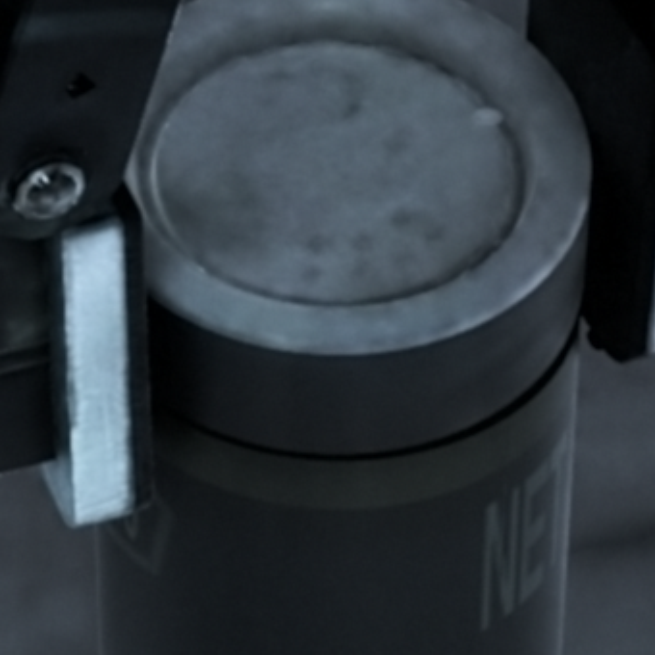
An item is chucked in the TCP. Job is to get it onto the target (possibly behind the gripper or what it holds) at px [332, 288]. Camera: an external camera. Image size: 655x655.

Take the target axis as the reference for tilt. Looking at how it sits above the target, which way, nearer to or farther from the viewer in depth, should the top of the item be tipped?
Away from the viewer

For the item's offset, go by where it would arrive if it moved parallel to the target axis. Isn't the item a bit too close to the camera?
Yes
